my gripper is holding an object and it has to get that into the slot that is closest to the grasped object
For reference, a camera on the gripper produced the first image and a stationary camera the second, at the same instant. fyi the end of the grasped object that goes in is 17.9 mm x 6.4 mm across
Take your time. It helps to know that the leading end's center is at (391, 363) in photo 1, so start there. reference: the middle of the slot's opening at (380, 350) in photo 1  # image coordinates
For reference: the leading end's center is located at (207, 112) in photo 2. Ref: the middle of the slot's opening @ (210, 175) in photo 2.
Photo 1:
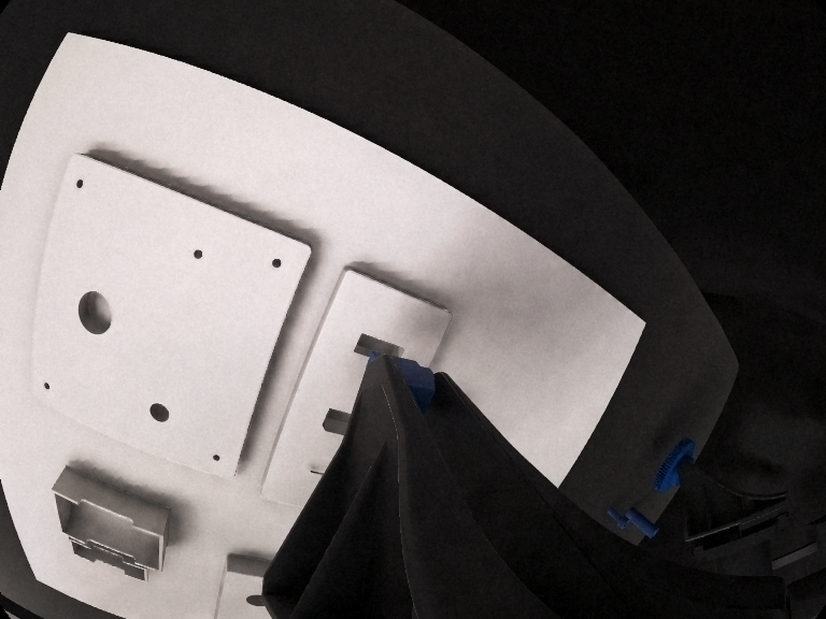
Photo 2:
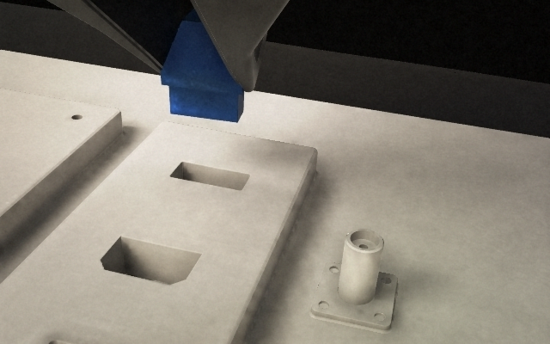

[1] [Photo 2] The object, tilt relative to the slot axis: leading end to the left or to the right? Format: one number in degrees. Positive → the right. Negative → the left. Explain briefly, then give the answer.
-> Leading end at (207, 112)
20 mm back along its center line: (206, 38)
If it were straight, that would be at (206, 37)
The difference has a component of 0.1 px to the right
At about 4.2 px/mm, that's 0.1 / 4.2 = 0.0 mm
Its back end leans asin(0.0 / 20) = 0° that way
Answer: 0
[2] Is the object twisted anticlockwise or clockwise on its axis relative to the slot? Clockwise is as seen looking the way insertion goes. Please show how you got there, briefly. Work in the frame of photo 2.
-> Across its leading end, its midline runs from (174, 108) to (240, 117)
Matched to the slot, that would run from (175, 106) to (239, 118)
So it's rolled about 5° anticlockwise
Answer: Anticlockwise
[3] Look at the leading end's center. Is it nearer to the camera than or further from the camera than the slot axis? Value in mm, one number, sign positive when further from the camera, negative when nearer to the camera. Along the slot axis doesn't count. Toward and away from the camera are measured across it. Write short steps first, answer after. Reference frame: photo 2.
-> Photo 2: leading end at (207, 112), slot at (210, 175)
Photo 1: leading end at (391, 363), slot at (380, 350)
Let g be the gap along the axis, d the offset away from photo 2's camera, and s the offset to the right in photo 2
s ≈ -0.6 mm
In photo 2 it looks 16.1 mm out along the axis: 0.84 g + 0.54 d = 16.1
In photo 1 it looks 6.4 mm out along the axis: 0.43 g - 0.73 d + 0.53 s = 6.4
Solving: g = 18.2 mm, d = 1.5 mm
Answer: +1.5
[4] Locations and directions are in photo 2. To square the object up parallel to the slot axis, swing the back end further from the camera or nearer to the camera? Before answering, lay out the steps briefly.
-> If it were straight, the object would be seen about 63° from end-on
It's seen about 61° from end-on
Its back end leans 63 - 61 = 2° nearer to the camera, so its leading end points further from the camera
Answer: Further
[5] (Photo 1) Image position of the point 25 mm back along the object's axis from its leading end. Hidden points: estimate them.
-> (415, 398)
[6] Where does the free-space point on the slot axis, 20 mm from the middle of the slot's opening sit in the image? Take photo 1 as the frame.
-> (394, 369)
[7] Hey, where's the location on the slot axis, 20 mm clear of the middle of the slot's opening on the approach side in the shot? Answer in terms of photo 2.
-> (209, 108)
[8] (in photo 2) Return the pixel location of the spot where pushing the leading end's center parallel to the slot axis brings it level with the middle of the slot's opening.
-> (208, 172)
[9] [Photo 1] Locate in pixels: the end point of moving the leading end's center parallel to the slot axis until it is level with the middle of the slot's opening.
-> (378, 346)
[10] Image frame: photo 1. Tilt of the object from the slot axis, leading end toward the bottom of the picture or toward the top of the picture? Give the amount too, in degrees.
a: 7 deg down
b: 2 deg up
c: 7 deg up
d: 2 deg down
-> b
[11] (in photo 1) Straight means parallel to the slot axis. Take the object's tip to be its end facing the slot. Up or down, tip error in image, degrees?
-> Up 2°
